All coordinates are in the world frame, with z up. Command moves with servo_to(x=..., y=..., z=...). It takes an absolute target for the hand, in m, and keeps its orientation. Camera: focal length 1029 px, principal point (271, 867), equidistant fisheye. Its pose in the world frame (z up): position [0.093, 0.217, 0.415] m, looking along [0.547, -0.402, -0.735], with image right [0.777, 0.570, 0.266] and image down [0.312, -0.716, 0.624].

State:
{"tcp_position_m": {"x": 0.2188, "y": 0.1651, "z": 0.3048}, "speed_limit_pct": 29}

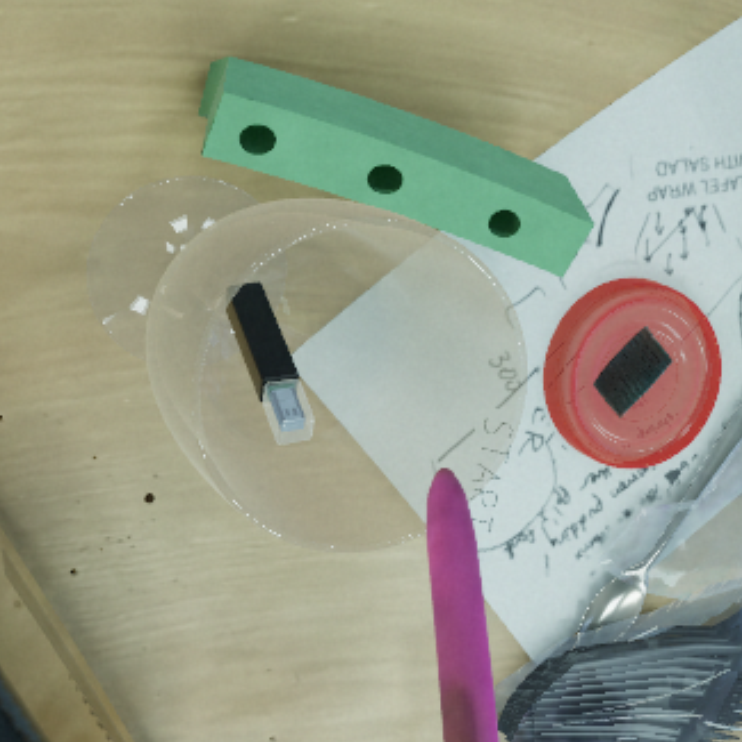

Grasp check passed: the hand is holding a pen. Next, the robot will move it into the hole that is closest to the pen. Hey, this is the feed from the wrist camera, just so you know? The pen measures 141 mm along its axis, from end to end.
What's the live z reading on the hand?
0.3048 m

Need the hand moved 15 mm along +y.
servo_to(x=0.2188, y=0.1801, z=0.3048)

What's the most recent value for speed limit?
29%
